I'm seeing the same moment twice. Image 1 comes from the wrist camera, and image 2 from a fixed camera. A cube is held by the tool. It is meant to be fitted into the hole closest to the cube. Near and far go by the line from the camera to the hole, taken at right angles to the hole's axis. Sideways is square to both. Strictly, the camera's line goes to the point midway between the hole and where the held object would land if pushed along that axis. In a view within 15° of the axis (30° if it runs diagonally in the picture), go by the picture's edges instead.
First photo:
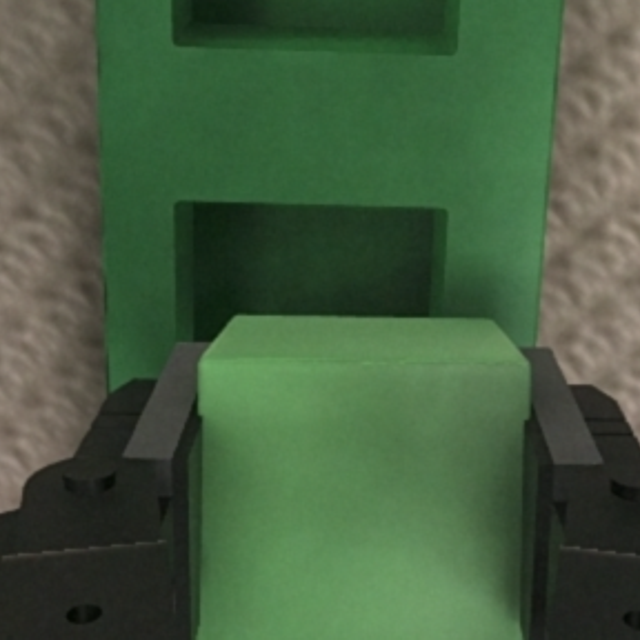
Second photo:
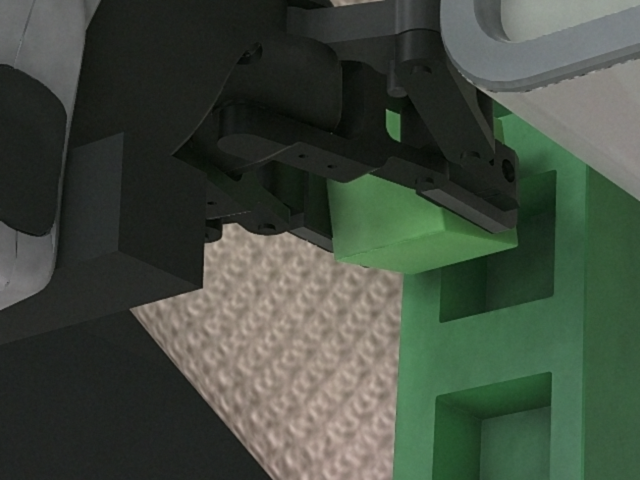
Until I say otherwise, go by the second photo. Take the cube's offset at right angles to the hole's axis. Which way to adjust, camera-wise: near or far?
Near.

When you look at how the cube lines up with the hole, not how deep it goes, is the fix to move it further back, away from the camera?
No

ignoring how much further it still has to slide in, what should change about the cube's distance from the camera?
make it closer

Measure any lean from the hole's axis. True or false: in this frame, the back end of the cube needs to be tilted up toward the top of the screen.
True

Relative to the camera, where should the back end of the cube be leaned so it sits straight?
Away from the camera

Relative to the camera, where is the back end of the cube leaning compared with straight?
Toward the camera

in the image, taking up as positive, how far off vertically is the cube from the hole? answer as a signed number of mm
+5 mm

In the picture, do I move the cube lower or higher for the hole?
Move it lower in the picture.

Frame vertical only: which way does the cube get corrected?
Toward the bottom
